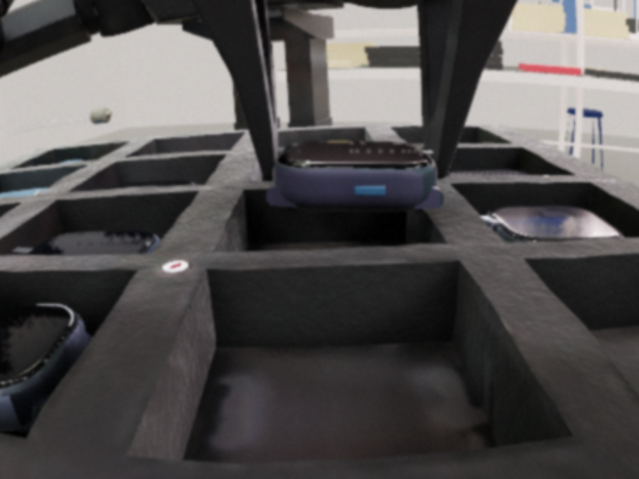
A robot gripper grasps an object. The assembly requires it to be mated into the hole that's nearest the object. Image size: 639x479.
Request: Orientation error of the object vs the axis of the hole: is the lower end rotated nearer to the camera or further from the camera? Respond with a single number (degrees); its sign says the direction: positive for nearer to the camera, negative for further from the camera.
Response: 0
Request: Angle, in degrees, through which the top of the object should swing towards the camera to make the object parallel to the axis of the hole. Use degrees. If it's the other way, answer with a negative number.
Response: 0
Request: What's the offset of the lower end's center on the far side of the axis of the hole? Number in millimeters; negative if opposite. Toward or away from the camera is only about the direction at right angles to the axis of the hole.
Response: 1.5
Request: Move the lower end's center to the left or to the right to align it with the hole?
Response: Left
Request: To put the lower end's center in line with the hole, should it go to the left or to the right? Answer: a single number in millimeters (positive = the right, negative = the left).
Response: -7.9
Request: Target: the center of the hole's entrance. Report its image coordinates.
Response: (327,212)
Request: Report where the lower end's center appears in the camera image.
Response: (354,198)
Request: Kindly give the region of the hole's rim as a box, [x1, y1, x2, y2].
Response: [211, 184, 450, 253]
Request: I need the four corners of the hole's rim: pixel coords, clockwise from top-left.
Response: (242,189), (407,184), (450,246), (211,253)
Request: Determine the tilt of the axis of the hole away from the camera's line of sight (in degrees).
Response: 72
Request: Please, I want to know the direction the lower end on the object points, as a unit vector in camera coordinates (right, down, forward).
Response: [0.06, 0.93, 0.37]
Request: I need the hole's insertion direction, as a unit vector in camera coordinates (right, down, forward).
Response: [0.08, 0.93, 0.36]
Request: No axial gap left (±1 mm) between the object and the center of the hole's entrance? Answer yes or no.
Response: No
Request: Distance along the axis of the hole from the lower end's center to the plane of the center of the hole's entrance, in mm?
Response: 3.6 mm
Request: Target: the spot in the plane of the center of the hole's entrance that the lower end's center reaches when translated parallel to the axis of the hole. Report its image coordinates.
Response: (354,210)
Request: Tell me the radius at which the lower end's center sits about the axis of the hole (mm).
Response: 8.0
